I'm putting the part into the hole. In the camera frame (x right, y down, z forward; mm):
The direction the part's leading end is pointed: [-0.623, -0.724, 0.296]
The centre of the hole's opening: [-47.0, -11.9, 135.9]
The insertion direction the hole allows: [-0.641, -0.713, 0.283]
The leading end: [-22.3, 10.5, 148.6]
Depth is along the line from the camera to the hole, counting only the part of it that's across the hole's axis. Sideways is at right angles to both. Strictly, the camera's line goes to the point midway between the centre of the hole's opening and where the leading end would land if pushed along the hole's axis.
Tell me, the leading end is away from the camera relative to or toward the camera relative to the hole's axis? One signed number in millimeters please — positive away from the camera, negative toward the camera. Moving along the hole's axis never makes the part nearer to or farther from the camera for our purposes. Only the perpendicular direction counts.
+21
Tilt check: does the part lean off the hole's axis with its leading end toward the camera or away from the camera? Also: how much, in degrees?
away, 1°
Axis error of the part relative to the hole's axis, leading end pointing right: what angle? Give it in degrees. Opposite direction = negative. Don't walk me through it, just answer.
+1
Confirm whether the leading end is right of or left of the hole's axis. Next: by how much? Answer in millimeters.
right, 7 mm
